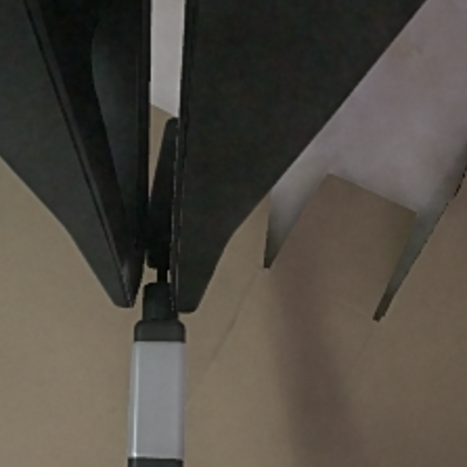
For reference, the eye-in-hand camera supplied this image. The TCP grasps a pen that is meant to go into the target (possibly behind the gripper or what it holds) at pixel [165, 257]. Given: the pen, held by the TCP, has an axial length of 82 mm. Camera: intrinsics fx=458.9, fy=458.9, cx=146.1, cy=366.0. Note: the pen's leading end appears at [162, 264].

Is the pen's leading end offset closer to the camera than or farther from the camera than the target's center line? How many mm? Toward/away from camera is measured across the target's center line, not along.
farther, 0.4 mm
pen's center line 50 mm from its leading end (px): [156, 461]
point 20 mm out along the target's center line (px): [151, 327]
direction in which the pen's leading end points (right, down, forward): [0.04, -0.97, 0.24]
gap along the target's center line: 2.0 mm
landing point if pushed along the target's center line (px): [163, 258]
